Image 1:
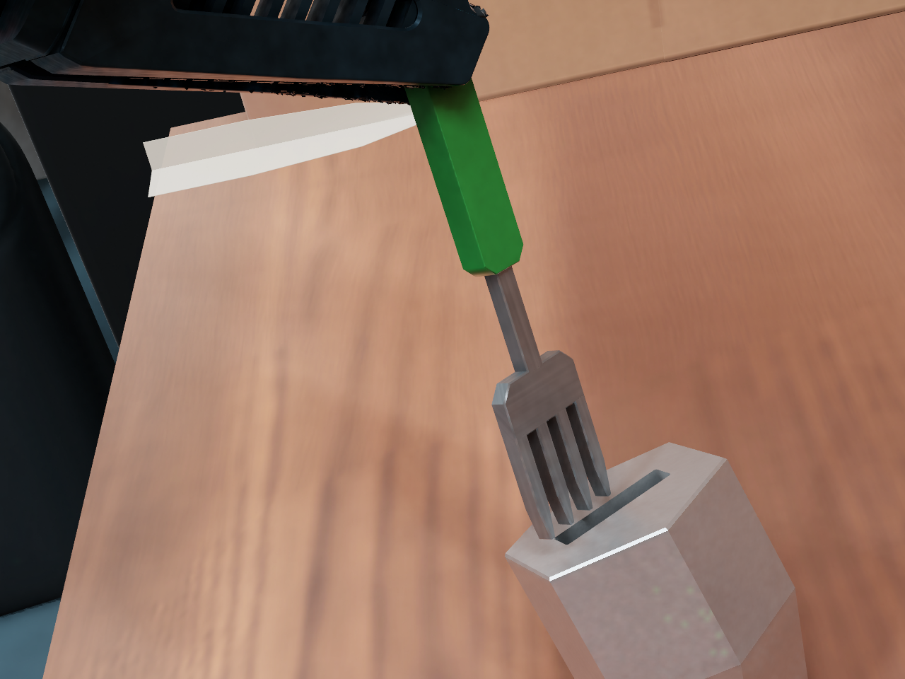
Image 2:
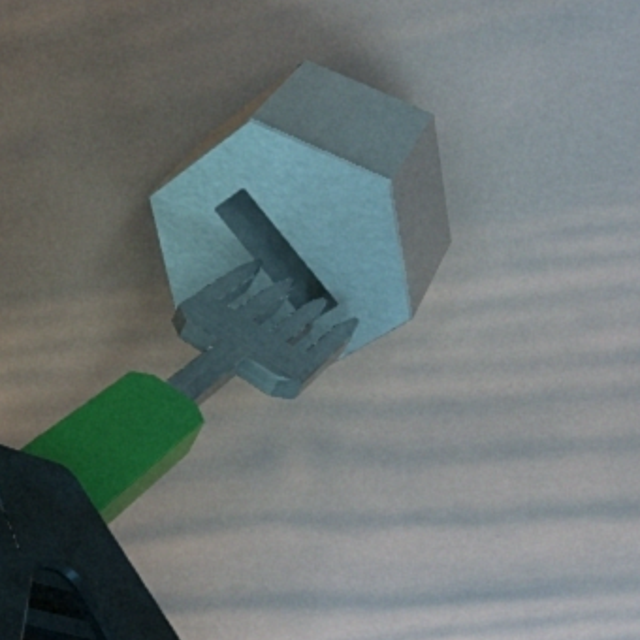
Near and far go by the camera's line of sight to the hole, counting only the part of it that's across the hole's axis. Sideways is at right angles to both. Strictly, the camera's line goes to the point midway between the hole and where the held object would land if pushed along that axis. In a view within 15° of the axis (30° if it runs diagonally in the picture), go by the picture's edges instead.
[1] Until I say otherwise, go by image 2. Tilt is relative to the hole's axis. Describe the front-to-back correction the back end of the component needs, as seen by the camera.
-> Leaning away from the camera

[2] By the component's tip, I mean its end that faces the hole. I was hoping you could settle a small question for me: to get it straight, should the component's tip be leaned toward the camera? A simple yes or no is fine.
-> Yes

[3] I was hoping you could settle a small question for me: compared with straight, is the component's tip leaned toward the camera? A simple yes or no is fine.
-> No

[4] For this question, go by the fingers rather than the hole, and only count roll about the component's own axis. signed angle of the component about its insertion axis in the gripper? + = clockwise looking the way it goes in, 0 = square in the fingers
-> -20°

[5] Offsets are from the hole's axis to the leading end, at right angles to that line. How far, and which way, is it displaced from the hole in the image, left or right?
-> 7.7 mm right

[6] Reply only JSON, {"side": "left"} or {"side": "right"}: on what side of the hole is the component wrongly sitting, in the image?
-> {"side": "right"}

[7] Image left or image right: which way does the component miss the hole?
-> Image right

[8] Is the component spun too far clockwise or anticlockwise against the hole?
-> anticlockwise

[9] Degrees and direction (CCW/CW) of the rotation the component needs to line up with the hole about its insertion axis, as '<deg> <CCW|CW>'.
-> 27 CW

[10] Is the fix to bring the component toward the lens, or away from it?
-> Toward the lens, 1.6 mm.

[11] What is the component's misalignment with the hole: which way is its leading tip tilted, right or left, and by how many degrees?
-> Right, 8 degrees

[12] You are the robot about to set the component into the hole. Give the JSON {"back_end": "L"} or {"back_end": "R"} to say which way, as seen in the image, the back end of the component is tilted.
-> {"back_end": "L"}

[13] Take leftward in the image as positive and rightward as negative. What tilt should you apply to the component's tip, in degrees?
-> 8°
